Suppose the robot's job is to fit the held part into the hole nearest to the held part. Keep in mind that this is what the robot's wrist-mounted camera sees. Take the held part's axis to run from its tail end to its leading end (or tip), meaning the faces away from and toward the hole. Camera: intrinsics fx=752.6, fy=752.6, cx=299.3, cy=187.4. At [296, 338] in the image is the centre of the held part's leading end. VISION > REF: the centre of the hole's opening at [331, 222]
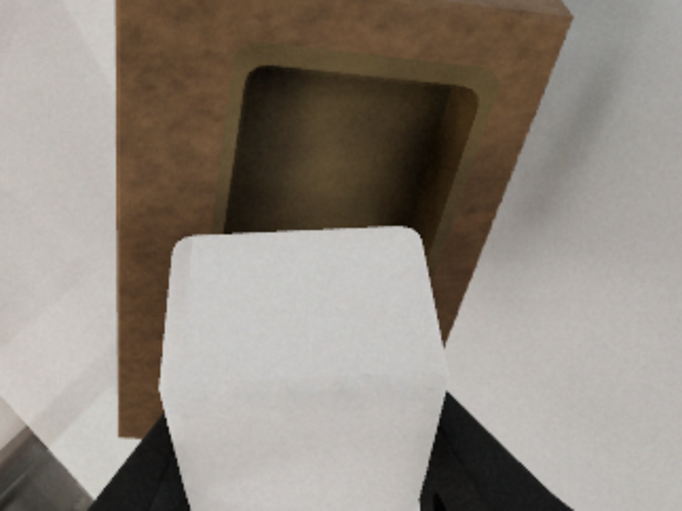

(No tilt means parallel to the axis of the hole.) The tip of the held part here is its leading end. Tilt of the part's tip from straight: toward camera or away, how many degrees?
Toward, 8°
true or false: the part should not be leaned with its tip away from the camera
false
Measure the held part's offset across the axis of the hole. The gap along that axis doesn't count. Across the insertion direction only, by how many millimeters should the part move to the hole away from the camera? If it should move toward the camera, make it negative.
-7.9 mm
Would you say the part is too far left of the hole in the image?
Yes
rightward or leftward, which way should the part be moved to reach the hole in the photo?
rightward
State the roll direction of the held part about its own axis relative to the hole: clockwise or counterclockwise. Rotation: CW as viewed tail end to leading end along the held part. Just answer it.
counterclockwise
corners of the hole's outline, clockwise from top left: [238, 61], [484, 88], [400, 341], [210, 328]
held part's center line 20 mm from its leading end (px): [302, 464]
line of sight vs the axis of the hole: 41 deg
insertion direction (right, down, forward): [-0.04, -0.61, 0.79]
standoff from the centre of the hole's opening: 17.6 mm
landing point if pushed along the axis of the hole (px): [293, 260]
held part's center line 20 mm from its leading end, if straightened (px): [301, 453]
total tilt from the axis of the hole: 9 deg
